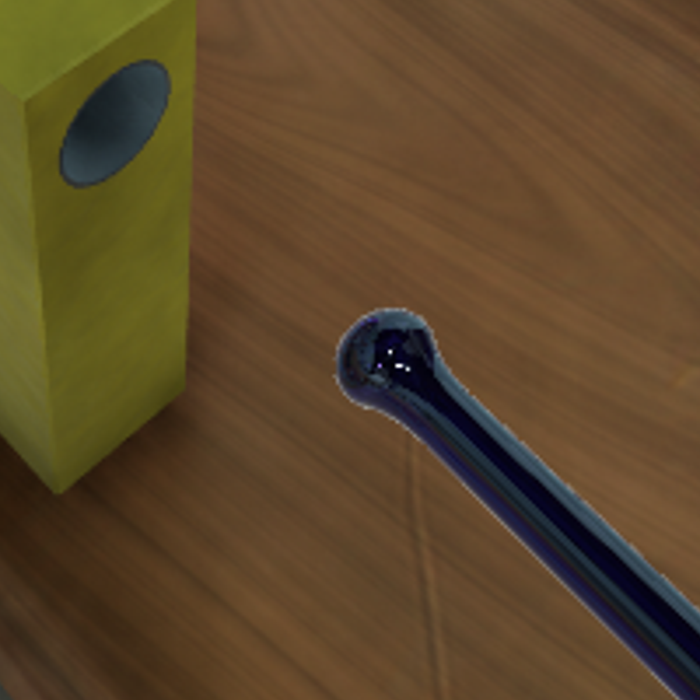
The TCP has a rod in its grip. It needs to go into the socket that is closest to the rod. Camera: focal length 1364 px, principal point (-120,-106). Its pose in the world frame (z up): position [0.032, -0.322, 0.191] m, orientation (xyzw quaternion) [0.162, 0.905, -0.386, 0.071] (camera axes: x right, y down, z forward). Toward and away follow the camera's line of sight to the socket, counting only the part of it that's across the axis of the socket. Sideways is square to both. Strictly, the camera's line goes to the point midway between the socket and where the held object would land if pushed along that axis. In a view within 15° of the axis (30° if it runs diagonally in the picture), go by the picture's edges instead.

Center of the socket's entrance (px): (115,124)
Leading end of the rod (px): (354,328)
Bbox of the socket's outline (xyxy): [63, 64, 166, 183]
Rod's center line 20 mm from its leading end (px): (531,501)
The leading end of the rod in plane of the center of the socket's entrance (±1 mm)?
No
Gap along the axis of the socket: 28.3 mm
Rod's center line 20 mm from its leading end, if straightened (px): (546,485)
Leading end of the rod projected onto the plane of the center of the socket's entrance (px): (141,154)
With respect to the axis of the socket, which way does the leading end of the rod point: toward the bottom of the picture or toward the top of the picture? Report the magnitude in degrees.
5° up
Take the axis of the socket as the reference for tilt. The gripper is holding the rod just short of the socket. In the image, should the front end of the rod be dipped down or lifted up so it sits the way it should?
down
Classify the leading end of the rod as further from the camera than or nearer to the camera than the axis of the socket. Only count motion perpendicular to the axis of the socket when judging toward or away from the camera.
Further
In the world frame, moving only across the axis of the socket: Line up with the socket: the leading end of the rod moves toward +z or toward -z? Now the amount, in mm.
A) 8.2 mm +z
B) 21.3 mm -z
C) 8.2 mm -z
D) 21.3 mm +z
A
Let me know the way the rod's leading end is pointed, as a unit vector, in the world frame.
[0.31, -0.95, 0.02]
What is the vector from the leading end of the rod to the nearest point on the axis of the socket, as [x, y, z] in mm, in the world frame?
[2.1, 0.9, 8.2]
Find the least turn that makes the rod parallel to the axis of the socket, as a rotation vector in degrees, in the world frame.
[1, 0, 5]
